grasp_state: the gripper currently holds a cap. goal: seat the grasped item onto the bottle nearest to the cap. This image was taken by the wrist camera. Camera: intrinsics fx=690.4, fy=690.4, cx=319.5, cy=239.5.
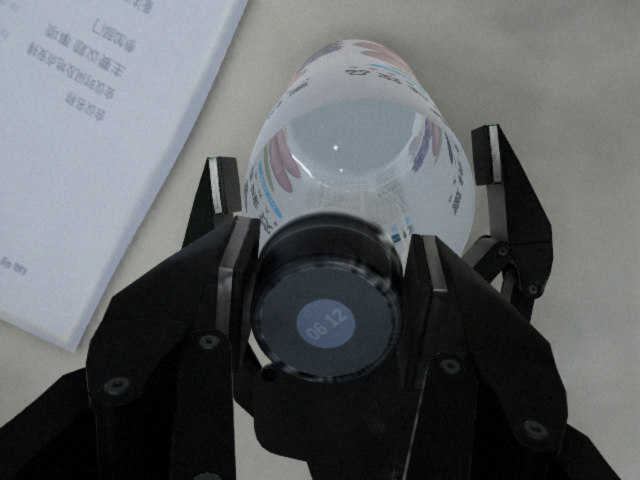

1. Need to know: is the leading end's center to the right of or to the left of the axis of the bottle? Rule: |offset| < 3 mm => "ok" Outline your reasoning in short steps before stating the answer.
Leading end at (329, 272), bottle at (359, 267)
Gap along the axis ≈ 4.4 mm
Pushed straight on, it lands at (330, 264)
Its miss has a component of 28.9 px left
Scale that way ≈ 4.43 px/mm
Offset = 28.9 / 4.43 = 6.5 mm
Answer: Left

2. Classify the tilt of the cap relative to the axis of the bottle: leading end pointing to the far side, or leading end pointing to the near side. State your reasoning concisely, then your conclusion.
Leading end at (329, 272)
20 mm back along its center line: (326, 324)
If it were straight, that would be at (327, 315)
The difference has a component of 9.4 px to the far side
At about 4.59 px/mm, that's 9.4 / 4.59 = 2.0 mm
Its rear end leans asin(2.0 / 20) = 6° that way, so its leading end points to the near side
Answer: Near side

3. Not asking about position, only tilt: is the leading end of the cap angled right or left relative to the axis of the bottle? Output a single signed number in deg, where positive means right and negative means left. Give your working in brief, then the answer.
Leading end at (329, 272)
20 mm back along its center line: (326, 324)
If it were straight, that would be at (327, 315)
The difference has a component of 0.9 px left
At about 5.17 px/mm, that's 0.9 / 5.17 = 0.2 mm
Its rear end leans asin(0.2 / 20) = 1° that way, so its leading end points right
Answer: 1

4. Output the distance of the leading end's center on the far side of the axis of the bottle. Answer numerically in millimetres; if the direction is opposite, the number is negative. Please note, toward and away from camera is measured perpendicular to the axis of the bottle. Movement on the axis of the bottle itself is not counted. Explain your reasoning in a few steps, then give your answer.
Leading end at (329, 272), bottle at (359, 267)
Gap along the axis ≈ 4.4 mm
Pushed straight on, it lands at (330, 264)
Its miss has a component of 2.9 px to the near side
Scale that way ≈ 4.06 px/mm
Offset = 2.9 / 4.06 = 0.7 mm
Answer: -0.7

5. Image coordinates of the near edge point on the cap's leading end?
(330, 206)

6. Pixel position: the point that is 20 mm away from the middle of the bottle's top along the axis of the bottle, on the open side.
(360, 308)

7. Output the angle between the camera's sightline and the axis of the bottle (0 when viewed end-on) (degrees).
24

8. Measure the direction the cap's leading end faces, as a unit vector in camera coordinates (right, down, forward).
[0.05, -0.46, 0.89]
